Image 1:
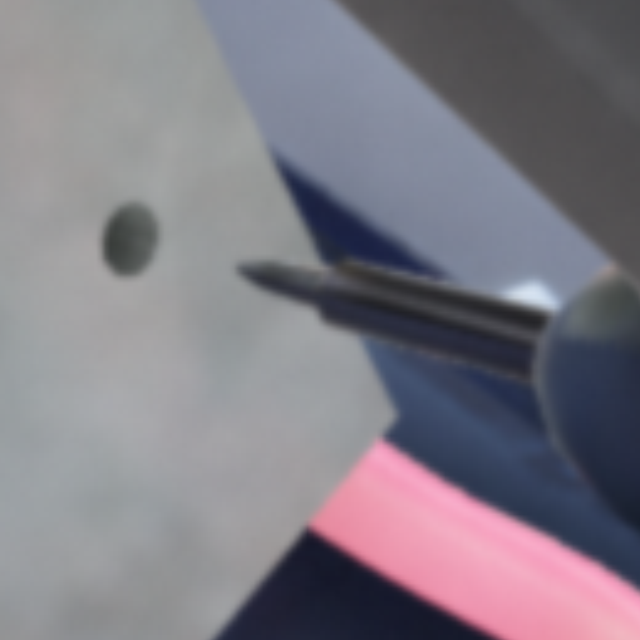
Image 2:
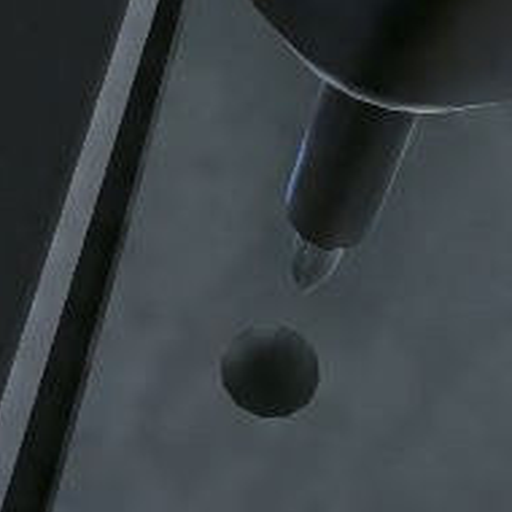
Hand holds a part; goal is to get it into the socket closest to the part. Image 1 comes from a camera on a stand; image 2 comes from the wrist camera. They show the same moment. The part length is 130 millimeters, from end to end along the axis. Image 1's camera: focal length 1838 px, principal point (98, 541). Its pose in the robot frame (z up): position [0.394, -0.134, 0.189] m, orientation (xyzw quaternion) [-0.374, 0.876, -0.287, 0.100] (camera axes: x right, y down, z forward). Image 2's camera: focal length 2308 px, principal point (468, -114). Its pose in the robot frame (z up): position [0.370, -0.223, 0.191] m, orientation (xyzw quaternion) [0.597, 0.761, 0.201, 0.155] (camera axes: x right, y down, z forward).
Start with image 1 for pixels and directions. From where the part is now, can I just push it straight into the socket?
Yes. It's lined up and straight, so guide it straight in.
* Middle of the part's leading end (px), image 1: (239, 268)
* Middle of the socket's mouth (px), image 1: (131, 239)
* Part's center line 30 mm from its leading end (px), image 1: (578, 355)
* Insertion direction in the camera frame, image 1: [-0.65, -0.28, 0.71]
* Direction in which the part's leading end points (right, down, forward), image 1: [-0.66, -0.29, 0.70]
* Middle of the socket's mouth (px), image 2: (270, 370)
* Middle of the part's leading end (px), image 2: (304, 287)
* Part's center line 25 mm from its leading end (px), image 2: (382, 64)
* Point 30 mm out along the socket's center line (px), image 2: (358, 145)
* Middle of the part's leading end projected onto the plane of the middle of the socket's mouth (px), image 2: (271, 369)
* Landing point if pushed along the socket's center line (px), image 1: (130, 241)
